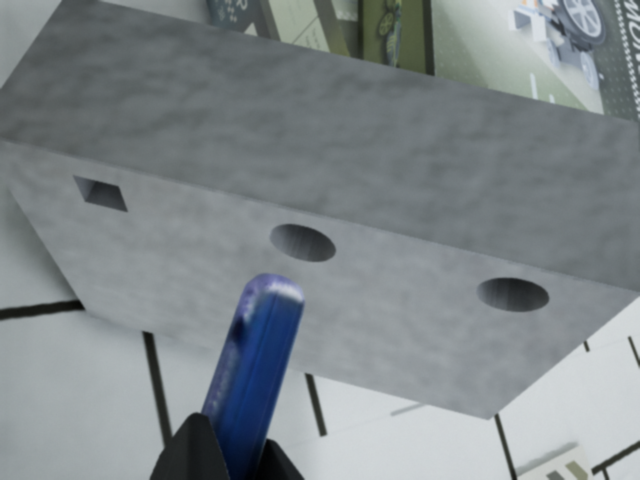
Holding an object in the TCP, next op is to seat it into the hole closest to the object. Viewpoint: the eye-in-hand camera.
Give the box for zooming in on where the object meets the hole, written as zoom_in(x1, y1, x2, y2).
zoom_in(120, 100, 500, 480)
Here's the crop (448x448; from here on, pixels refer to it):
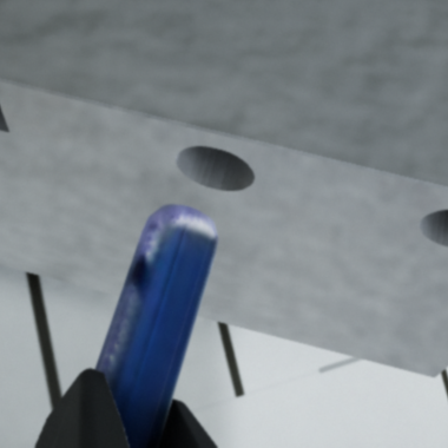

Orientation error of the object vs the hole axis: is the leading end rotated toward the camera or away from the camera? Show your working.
Leading end at (188, 211)
30 mm back along its center line: (139, 365)
If it were straight, that would be at (142, 362)
The difference has a component of 3.9 px away from the camera
At about 1.4 px/mm, that's 3.9 / 1.4 = 2.8 mm
Its back end leans asin(2.8 / 30) = 5° that way, so its leading end points toward the camera
Answer: toward

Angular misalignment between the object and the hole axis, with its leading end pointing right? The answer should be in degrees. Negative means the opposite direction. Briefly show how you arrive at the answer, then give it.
Leading end at (188, 211)
30 mm back along its center line: (139, 365)
If it were straight, that would be at (142, 362)
The difference has a component of 1.8 px left
At about 5.77 px/mm, that's 1.8 / 5.77 = 0.3 mm
Its back end leans asin(0.3 / 30) = 1° that way, so its leading end points right
Answer: 1

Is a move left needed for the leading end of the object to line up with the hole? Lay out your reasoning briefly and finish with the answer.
Leading end at (188, 211), hole at (214, 169)
Gap along the axis ≈ 10.5 mm
Pushed straight in, it lands at (203, 166)
Its miss has a component of 12.3 px left
Scale that way ≈ 5.02 px/mm
Offset = 12.3 / 5.02 = 2.5 mm
Answer: no

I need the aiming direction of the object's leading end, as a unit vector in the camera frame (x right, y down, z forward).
[0.26, -0.87, 0.42]

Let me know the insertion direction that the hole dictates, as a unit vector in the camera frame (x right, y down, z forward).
[0.24, -0.83, 0.50]
